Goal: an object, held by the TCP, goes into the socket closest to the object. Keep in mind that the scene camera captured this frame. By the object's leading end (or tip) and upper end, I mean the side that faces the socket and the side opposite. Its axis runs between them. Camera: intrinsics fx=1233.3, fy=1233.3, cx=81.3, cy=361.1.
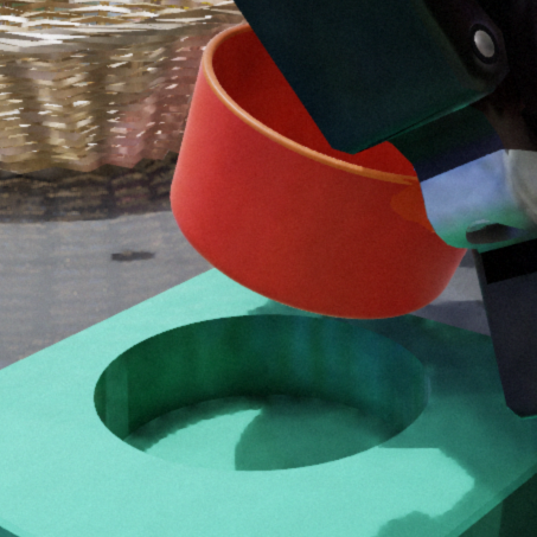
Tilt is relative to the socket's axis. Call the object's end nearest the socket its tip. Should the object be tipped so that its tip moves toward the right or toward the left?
Its tip should move toward the right.
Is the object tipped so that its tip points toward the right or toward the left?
Its tip points toward the left.
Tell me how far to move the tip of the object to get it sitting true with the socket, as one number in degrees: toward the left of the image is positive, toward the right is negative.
-19°
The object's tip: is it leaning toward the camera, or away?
away
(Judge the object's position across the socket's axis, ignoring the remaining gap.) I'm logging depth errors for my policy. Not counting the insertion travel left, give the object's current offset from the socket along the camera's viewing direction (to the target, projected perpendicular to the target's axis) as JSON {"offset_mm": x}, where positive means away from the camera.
{"offset_mm": 27}
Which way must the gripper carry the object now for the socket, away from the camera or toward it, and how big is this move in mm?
Toward the camera, 27 mm.
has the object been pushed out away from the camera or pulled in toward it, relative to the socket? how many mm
pushed out away from the camera, 27 mm
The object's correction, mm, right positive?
-10 mm
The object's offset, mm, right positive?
10 mm
